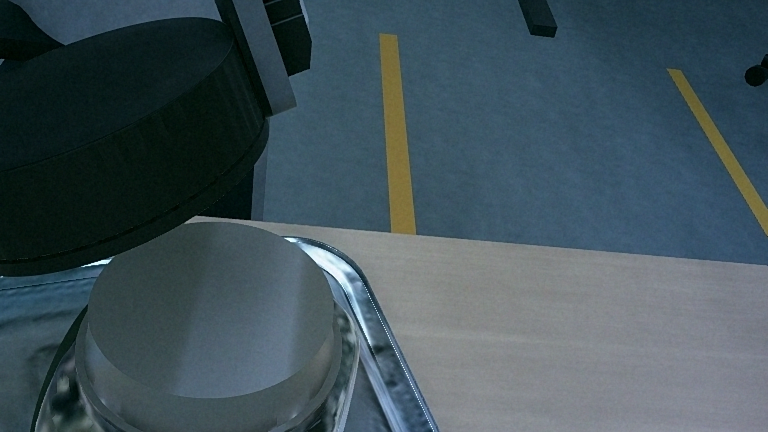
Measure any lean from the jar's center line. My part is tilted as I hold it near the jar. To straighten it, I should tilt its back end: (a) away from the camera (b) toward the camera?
b
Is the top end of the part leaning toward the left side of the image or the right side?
Left side
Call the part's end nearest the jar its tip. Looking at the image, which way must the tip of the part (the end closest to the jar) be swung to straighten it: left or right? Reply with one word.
left
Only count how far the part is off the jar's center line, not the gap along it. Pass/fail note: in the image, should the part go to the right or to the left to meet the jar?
To the right
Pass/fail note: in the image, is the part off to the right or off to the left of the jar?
Off to the left
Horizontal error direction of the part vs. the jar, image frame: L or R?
L
